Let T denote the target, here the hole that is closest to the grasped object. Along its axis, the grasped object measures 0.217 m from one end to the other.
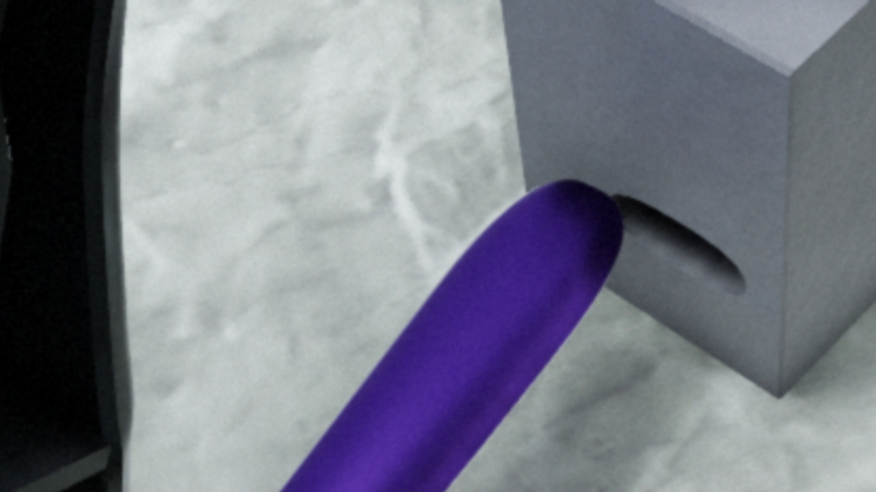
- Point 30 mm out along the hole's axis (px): [516, 396]
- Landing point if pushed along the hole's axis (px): [632, 155]
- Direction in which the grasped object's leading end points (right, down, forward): [0.53, -0.73, 0.43]

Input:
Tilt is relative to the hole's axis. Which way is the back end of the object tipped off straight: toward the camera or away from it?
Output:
The back end is tipped toward the camera.

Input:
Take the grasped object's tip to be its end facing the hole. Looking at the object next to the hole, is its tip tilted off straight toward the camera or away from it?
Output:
Its tip is tilted off away from the camera.

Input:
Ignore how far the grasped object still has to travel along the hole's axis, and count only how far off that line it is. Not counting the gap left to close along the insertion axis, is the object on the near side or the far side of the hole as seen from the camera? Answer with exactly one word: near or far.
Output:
near

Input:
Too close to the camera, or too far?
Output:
Too close.
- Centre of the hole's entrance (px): [676, 244]

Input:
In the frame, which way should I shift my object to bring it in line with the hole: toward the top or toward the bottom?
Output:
bottom
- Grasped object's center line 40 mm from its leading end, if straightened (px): [361, 403]

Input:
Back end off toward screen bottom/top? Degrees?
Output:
Toward screen bottom, 8°

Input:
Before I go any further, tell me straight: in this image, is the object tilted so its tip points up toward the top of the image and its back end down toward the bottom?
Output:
Yes
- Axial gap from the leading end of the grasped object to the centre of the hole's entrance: 7.3 mm
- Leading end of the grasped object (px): [593, 191]
